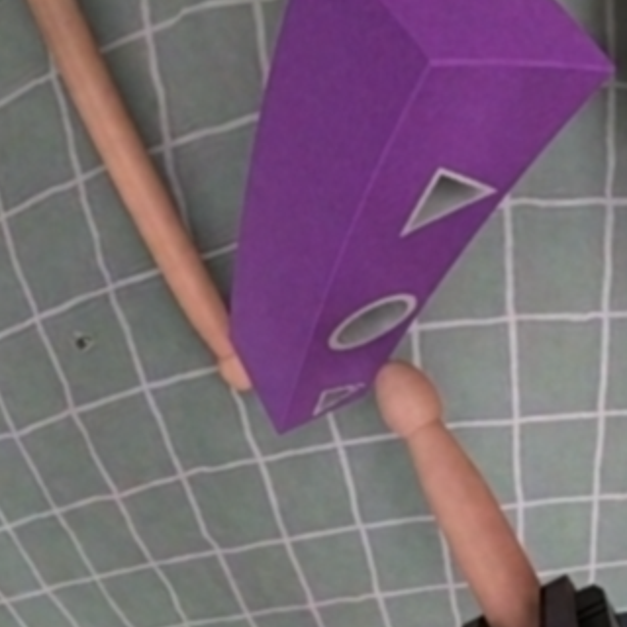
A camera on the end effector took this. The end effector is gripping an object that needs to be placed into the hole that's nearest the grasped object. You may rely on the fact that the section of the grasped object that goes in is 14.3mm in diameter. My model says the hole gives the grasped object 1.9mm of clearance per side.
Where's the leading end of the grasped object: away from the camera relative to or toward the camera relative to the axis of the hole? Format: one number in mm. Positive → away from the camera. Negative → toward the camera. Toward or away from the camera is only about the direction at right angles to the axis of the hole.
8.5
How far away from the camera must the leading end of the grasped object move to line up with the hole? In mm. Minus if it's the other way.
-8.5
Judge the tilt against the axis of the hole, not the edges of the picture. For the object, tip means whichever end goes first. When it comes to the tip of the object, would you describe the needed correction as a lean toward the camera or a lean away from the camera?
Toward
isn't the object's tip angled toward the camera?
no
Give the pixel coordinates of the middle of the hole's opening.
(372, 322)
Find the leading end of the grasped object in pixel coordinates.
(388, 364)
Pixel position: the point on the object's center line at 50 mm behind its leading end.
(484, 545)
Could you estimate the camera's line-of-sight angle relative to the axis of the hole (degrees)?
70 degrees
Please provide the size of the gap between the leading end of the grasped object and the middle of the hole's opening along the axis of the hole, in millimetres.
8.6 mm
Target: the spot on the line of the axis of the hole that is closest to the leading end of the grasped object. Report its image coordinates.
(389, 352)
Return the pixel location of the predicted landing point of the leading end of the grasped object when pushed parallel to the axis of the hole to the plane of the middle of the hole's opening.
(373, 335)
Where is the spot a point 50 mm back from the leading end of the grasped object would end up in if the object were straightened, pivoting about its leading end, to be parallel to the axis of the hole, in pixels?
(487, 543)
